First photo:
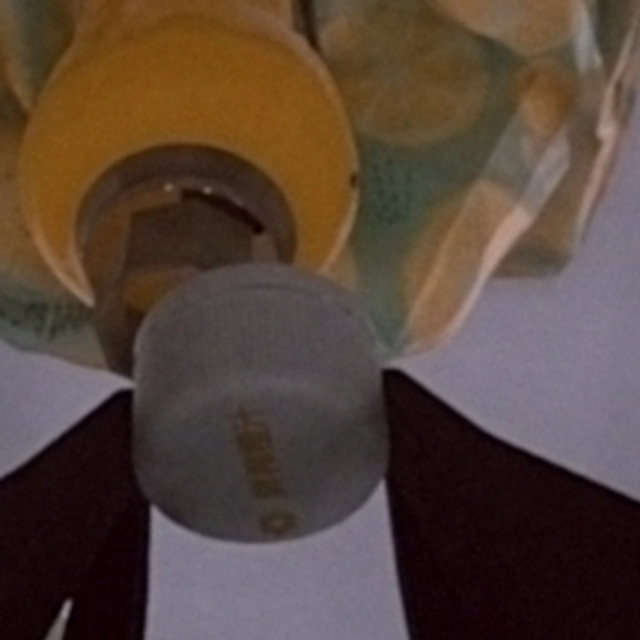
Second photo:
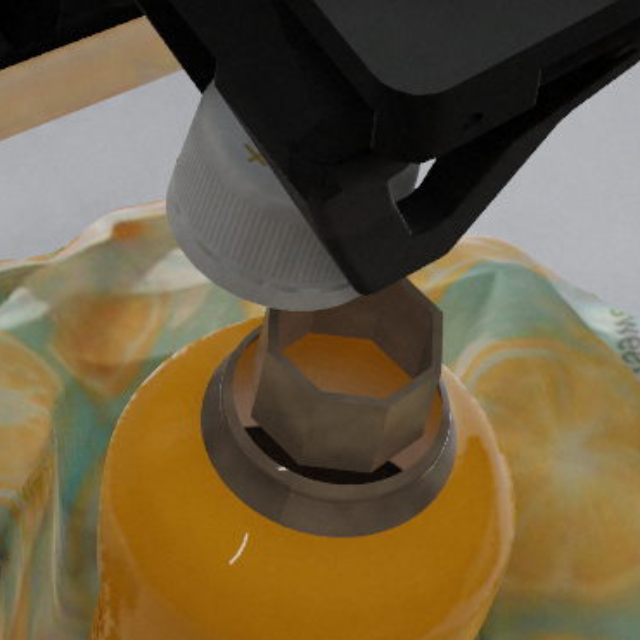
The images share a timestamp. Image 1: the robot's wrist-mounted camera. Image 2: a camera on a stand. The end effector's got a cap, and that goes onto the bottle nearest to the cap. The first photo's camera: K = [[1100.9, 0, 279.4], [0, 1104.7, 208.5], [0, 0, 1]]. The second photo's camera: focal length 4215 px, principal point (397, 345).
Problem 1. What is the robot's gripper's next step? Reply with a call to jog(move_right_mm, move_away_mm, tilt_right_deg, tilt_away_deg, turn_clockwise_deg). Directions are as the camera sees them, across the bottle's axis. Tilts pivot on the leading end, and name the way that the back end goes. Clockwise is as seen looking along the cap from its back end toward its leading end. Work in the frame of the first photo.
jog(-10.6, 9.1, -2, -7, 0)
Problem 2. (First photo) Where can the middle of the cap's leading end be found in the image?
(256, 352)
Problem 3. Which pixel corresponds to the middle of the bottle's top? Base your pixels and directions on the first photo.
(179, 330)
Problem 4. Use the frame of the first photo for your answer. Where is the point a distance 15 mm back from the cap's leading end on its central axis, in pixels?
(261, 443)
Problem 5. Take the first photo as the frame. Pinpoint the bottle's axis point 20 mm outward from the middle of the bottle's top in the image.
(172, 425)
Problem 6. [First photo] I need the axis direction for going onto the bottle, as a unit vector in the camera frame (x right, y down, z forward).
[-0.03, -0.52, 0.85]
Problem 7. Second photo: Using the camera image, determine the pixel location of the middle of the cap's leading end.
(279, 222)
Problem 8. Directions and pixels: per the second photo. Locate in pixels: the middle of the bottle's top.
(356, 331)
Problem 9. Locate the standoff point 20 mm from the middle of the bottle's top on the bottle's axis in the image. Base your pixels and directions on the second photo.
(379, 244)
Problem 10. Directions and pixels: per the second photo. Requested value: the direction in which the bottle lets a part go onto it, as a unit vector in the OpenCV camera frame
[-0.16, 0.57, 0.80]
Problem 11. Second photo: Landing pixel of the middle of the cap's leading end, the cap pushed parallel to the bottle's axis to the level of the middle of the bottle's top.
(262, 292)
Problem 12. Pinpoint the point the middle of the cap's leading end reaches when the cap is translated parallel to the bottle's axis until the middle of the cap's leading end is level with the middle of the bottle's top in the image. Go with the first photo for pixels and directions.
(254, 281)
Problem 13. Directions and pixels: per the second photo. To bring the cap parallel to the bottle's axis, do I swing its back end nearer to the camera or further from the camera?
nearer
